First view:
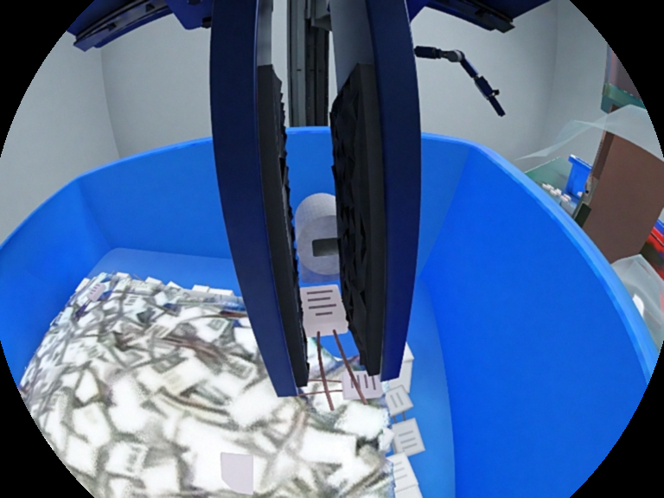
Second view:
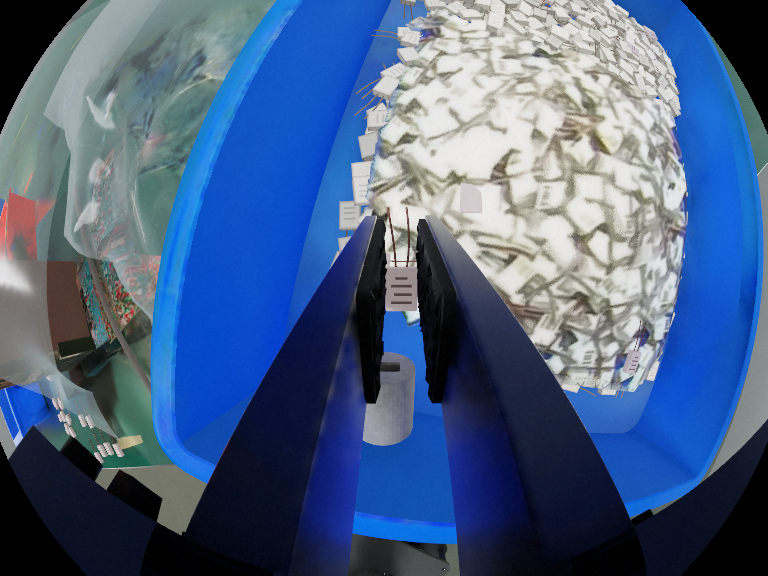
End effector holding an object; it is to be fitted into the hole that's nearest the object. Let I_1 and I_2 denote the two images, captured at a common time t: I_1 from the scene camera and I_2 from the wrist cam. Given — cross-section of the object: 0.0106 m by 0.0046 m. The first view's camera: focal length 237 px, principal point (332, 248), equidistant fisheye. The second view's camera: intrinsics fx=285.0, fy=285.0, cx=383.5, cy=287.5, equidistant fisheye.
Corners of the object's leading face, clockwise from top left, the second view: (386, 307), (416, 307), (417, 311), (385, 311)
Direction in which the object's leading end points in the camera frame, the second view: [0.02, 0.97, 0.23]
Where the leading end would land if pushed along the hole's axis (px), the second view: (400, 363)
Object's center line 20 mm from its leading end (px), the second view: (401, 250)
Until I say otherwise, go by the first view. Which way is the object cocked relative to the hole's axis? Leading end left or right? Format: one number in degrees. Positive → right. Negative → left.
0.0
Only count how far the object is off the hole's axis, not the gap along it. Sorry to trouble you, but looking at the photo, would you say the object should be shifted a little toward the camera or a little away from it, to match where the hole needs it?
toward
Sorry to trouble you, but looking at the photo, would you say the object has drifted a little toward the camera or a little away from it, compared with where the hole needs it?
away
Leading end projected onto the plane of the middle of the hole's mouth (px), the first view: (311, 254)
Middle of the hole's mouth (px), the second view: (382, 366)
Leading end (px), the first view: (318, 291)
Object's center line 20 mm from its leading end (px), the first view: (329, 348)
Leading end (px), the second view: (401, 309)
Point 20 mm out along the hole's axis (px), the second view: (381, 314)
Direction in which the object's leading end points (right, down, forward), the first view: [-0.16, -0.48, 0.86]
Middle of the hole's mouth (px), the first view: (330, 246)
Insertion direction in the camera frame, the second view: [0.01, 0.97, 0.25]
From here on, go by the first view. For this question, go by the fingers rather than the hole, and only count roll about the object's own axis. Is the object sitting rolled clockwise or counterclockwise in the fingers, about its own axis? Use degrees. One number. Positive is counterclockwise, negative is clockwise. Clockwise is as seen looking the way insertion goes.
-1.7
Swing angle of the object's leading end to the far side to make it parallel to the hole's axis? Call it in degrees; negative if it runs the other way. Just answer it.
+1.1
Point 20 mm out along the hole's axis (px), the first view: (341, 279)
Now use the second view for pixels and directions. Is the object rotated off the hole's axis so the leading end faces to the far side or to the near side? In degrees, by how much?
Near side, 1.1°
